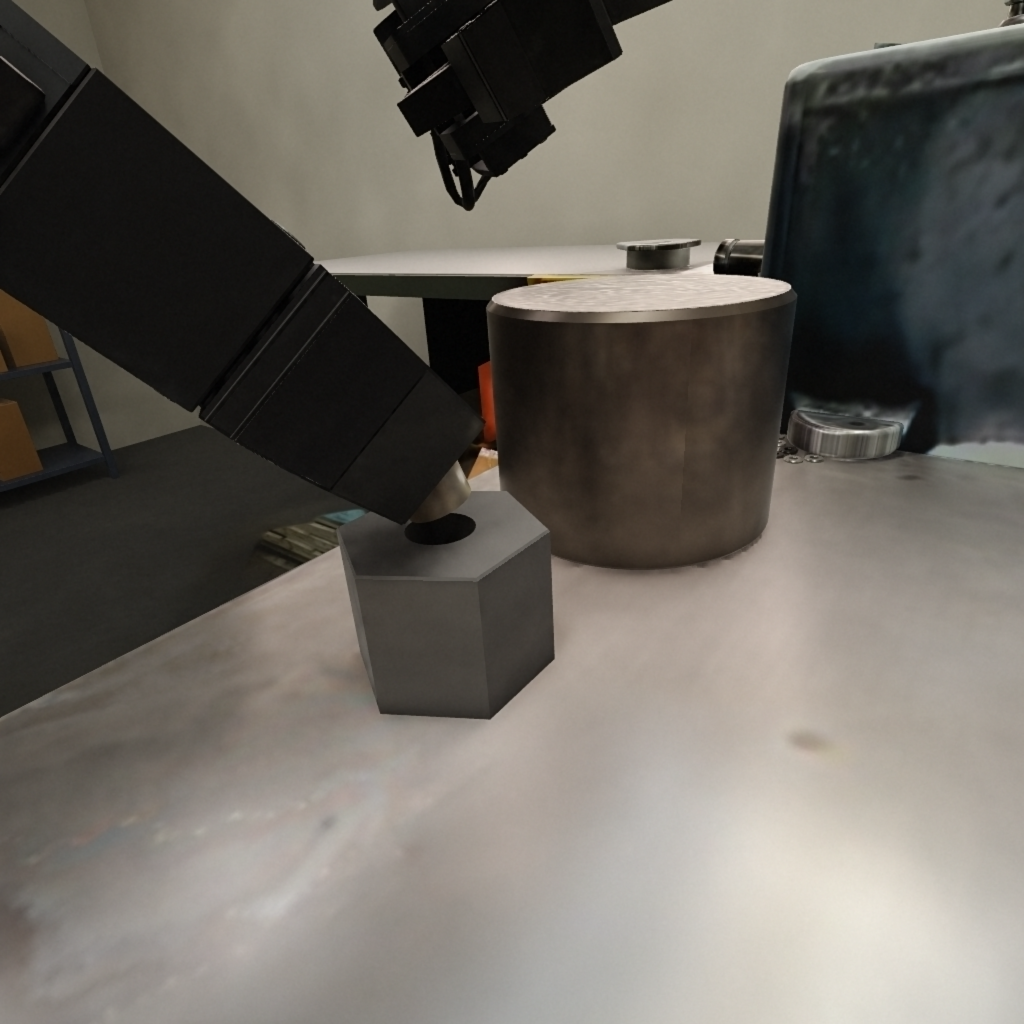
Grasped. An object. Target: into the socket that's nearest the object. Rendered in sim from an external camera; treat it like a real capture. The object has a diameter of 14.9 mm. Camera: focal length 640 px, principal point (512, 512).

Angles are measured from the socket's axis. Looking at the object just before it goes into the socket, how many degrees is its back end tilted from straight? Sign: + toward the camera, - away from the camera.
+2°
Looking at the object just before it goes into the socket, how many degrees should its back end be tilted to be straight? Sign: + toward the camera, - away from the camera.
-2°
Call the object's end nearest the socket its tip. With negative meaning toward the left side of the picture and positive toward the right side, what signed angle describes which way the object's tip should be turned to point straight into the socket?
-19°
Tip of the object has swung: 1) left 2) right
2
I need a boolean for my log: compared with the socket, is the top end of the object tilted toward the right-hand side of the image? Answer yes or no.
no
